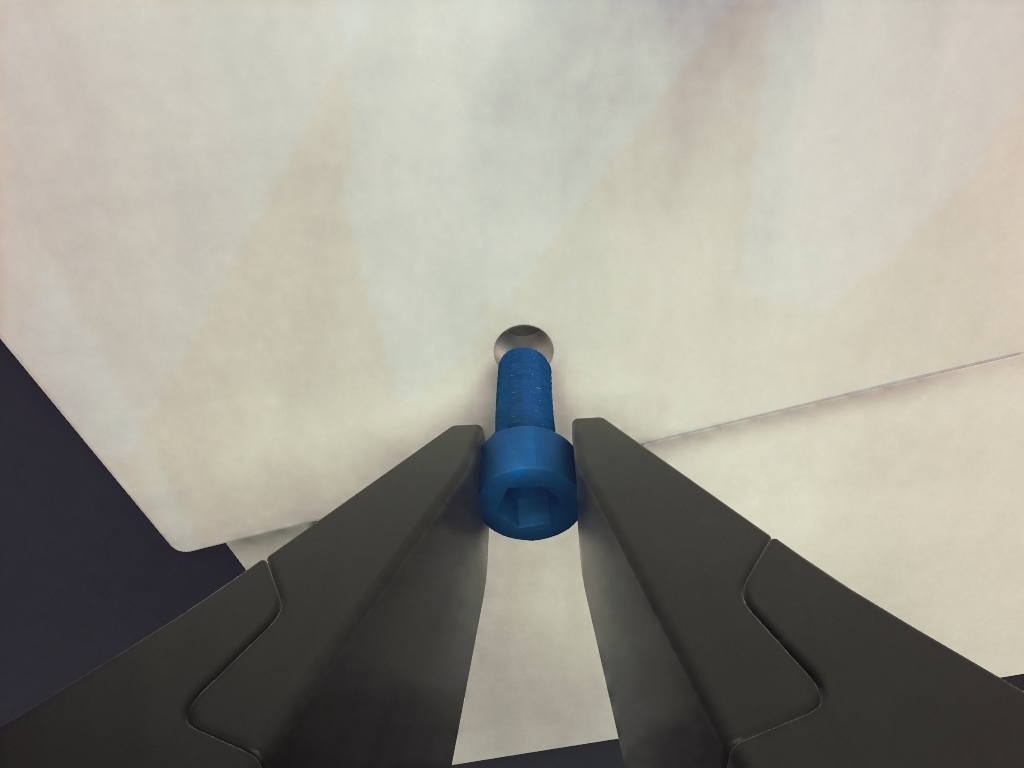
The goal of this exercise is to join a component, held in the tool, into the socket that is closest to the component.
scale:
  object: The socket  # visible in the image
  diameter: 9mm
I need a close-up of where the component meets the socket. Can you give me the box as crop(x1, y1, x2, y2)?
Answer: crop(390, 260, 650, 520)
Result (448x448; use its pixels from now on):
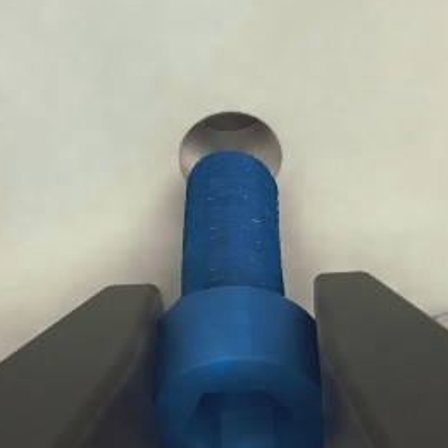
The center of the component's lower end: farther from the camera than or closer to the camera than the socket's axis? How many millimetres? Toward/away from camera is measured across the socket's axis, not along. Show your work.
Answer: Leading end at [231, 186], socket at [230, 159]
Gap along the axis ≈ 2.1 mm
Pushed straight in, it lands at [231, 174]
Its miss has a component of 15.5 px farther from the camera
Scale that way ≈ 9.77 px/mm
Offset = 15.5 / 9.77 = 1.6 mm
=> 1.6 mm farther
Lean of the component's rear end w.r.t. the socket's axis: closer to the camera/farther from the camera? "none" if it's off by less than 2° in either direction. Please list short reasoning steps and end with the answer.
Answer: If it were straight, the component would be seen about 30° from end-on
It's seen about 36° from end-on
Its rear end leans 36 - 30 = 6° farther from the camera, so its leading end points closer to the camera
=> farther
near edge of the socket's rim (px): [229, 113]
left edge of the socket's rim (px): [178, 160]
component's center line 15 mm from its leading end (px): [236, 299]
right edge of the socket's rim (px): [281, 158]
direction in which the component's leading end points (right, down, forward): [-0.01, -0.60, 0.80]
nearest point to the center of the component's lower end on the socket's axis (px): [230, 170]
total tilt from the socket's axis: 5°
